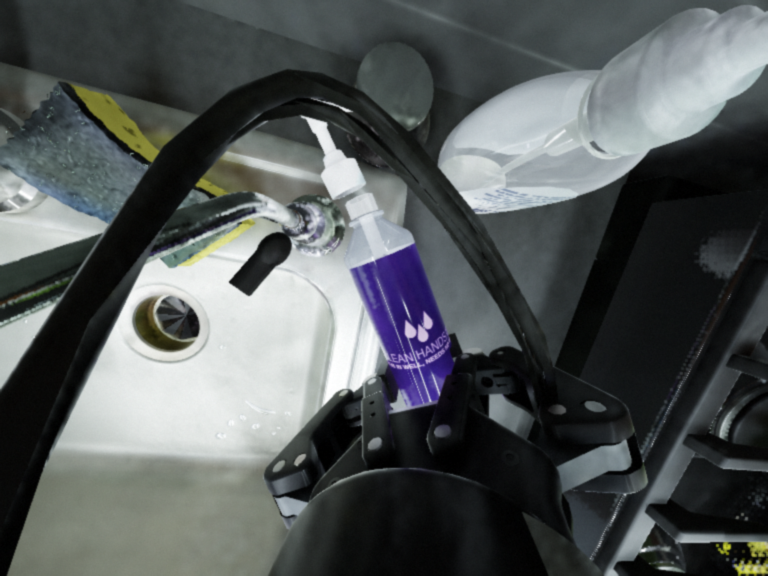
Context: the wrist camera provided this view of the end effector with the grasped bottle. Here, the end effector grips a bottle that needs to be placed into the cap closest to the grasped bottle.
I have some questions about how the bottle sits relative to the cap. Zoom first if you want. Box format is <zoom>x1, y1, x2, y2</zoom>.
<zoom>280, 140, 450, 310</zoom>
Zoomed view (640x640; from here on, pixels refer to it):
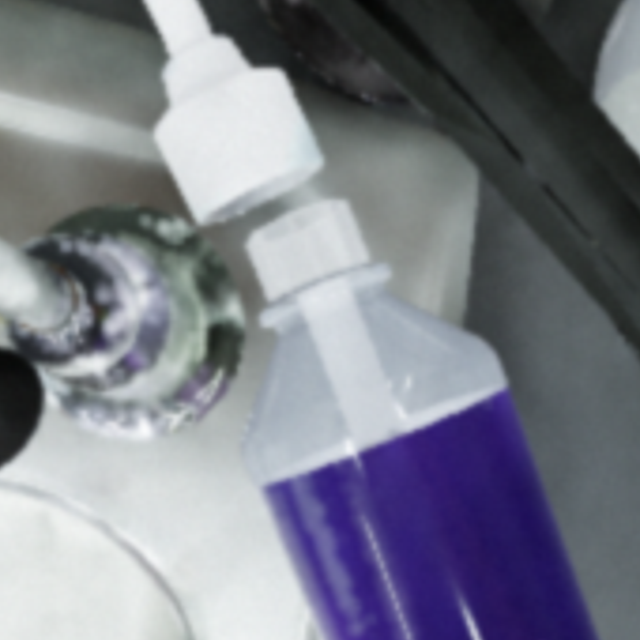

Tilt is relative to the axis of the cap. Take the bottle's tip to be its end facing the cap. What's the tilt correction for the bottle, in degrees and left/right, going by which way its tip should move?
3° left

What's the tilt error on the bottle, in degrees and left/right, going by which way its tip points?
3° right

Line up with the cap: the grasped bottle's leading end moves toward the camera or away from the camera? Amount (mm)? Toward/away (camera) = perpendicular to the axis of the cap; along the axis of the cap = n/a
Unclear from this view: probably between 10 mm toward and 9 mm away. A closer look or another angle would help.

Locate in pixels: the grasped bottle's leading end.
x=296, y=223

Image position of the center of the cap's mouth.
x=260, y=193

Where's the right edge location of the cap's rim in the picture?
x=313, y=167

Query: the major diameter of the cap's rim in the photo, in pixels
116

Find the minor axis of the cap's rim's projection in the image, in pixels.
17

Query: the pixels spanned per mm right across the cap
5.8

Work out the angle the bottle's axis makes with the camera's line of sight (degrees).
79

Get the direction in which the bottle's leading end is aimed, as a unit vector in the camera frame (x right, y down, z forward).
[-0.37, -0.91, -0.19]

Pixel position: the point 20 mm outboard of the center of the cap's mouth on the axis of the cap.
x=311, y=304

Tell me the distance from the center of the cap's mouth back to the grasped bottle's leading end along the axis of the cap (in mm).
7

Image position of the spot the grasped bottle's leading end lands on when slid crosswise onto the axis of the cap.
x=279, y=234

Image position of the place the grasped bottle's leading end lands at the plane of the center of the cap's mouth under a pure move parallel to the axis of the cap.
x=276, y=180

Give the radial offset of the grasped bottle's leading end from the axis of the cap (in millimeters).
6
